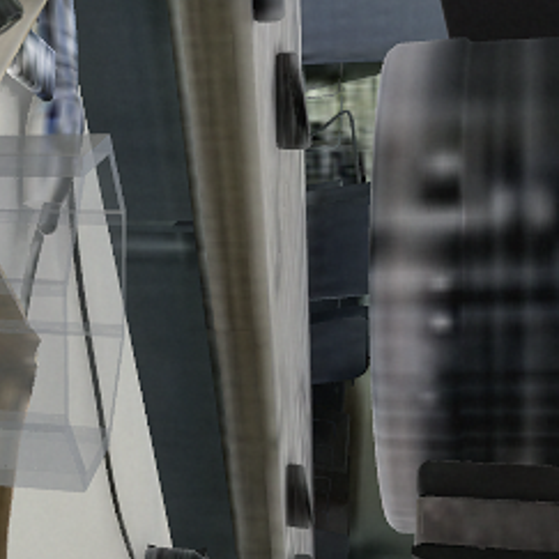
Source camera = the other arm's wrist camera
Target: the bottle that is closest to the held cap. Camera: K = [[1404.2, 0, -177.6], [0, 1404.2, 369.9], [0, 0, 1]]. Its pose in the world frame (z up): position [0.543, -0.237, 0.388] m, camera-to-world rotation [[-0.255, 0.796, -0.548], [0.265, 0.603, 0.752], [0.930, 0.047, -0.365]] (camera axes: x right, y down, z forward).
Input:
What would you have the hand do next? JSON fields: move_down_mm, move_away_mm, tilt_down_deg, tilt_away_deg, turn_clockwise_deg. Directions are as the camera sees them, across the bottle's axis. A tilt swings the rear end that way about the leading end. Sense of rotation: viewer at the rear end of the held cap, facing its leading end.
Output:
{"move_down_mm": 2.1, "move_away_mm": 3.3, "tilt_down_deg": 3, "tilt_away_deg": 5, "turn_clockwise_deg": 0}
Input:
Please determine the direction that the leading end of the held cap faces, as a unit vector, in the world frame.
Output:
[-0.02, 0.10, -0.99]
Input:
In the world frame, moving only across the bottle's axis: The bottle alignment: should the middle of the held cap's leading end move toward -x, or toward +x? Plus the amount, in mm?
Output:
-x, 0.5 mm
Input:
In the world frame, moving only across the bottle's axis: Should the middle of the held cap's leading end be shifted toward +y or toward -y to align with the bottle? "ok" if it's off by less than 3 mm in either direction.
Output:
+y
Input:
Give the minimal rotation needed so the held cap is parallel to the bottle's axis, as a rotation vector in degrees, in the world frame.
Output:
[-6, -1, 0]
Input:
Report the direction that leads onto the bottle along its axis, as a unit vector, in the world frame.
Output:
[0.00, 0.00, -1.00]
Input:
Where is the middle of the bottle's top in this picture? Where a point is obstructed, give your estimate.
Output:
(99, 313)
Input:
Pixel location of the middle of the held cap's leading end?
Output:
(393, 291)
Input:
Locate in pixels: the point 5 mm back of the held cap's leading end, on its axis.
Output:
(477, 289)
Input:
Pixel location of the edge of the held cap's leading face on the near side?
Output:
(368, 288)
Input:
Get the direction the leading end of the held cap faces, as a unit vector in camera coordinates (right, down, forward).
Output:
[-0.89, 0.00, 0.45]
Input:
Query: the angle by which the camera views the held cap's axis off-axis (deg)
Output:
85°
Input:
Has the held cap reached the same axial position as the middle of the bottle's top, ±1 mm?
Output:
No
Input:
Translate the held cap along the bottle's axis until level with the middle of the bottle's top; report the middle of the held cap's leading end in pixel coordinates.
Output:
(92, 283)
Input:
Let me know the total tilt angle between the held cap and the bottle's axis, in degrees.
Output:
6°
